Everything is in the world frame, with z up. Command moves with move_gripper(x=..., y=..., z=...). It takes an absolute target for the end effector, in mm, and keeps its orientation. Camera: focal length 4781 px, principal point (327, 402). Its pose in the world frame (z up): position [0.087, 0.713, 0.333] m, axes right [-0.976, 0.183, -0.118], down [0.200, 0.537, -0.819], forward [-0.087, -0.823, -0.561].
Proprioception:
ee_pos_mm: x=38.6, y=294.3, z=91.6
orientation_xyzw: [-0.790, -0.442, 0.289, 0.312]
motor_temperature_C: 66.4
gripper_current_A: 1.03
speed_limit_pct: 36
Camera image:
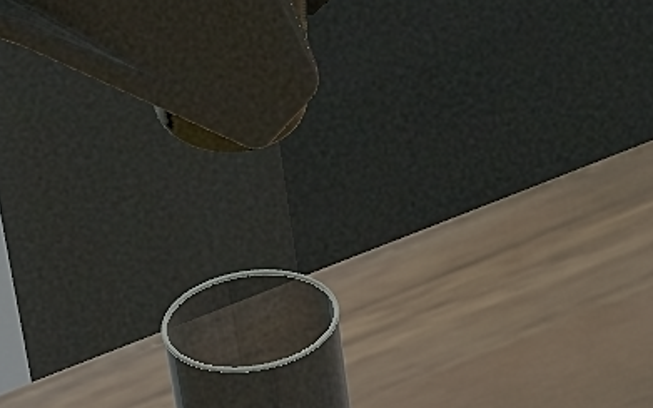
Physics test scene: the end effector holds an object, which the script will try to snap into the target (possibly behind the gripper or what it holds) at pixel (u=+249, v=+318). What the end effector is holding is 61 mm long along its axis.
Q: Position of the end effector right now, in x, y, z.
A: x=38.6, y=294.3, z=91.6
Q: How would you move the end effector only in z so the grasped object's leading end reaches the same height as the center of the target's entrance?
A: move_gripper(x=38.6, y=294.3, z=65.8)
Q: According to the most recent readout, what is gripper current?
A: 1.03 A
